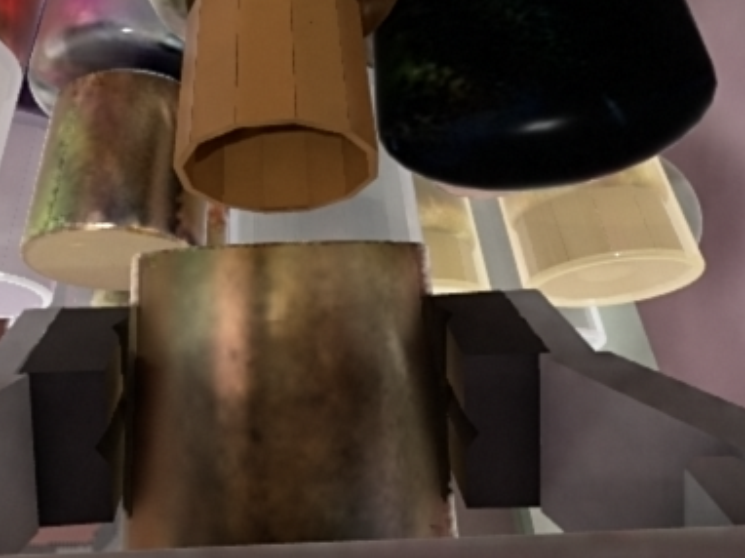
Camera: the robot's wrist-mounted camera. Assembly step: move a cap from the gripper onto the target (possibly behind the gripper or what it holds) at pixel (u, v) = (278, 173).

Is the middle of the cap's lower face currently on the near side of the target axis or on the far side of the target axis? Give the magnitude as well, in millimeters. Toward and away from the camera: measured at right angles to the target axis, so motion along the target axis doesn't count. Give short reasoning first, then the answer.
Leading end at (280, 251), target at (278, 173)
Gap along the axis ≈ 16.2 mm
Pushed straight on, it lands at (277, 147)
Its miss has a component of 26.0 px to the near side
Scale that way ≈ 2.93 px/mm
Offset = 26.0 / 2.93 = 8.9 mm
So: Near side, 8.9 mm

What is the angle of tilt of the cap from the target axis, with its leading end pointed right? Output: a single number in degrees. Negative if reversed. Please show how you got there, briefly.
Leading end at (280, 251)
30 mm back along its center line: (289, 515)
If it were straight, that would be at (288, 528)
The difference has a component of 1.4 px right
At about 8.76 px/mm, that's 1.4 / 8.76 = 0.2 mm
Its rear end leans asin(0.2 / 30) = 0° that way
So: 0

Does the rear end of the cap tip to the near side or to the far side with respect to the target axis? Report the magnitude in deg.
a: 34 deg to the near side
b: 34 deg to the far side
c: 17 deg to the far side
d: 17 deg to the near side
c

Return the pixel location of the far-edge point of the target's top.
(279, 214)

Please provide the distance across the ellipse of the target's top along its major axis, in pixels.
205 px

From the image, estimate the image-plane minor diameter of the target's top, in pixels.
94 px

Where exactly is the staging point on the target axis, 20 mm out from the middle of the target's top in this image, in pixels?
(281, 298)

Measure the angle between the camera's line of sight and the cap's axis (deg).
87 deg

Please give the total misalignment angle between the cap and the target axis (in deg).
17 deg
